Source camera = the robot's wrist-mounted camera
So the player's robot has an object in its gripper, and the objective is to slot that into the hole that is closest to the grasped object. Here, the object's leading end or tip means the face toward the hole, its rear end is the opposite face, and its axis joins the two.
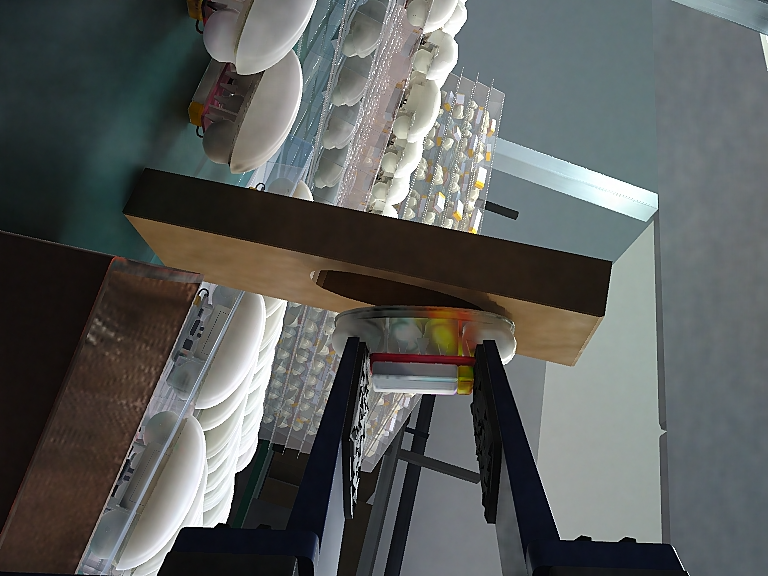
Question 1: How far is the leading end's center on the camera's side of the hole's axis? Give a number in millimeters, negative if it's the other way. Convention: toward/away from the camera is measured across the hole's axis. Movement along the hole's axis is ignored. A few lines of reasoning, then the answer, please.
Leading end at (423, 325), hole at (396, 296)
Gap along the axis ≈ 8.9 mm
Pushed straight in, it lands at (430, 301)
Its miss has a component of 4.8 px toward the camera
Scale that way ≈ 1.18 px/mm
Offset = 4.8 / 1.18 = 4.1 mm
=> 4.1
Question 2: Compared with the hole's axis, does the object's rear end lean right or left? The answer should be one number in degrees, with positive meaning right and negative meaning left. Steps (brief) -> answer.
Leading end at (423, 325)
20 mm back along its center line: (421, 377)
If it were straight, that would be at (408, 381)
The difference has a component of 11.4 px right
At about 3.18 px/mm, that's 11.4 / 3.18 = 3.6 mm
Its rear end leans asin(3.6 / 20) = 10° that way, so its leading end points left
=> 10
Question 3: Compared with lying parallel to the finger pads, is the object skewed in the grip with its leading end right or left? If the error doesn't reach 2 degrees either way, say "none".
none
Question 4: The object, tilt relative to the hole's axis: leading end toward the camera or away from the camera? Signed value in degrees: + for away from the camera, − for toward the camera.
14
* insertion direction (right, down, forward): [0.27, -0.87, 0.41]
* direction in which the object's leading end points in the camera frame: [0.07, -0.78, 0.62]
